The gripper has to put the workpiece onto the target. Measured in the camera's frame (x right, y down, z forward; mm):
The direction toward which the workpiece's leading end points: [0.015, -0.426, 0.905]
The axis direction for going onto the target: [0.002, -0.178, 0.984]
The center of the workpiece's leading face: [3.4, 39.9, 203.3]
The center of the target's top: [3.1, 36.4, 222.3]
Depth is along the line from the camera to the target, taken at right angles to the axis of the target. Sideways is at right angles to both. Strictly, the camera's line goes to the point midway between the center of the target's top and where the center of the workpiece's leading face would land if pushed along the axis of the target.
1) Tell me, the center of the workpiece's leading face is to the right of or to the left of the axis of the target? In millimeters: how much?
0.3 mm right

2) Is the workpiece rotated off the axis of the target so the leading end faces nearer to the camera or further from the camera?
nearer

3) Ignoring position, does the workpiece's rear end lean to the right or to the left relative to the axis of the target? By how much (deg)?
1° left
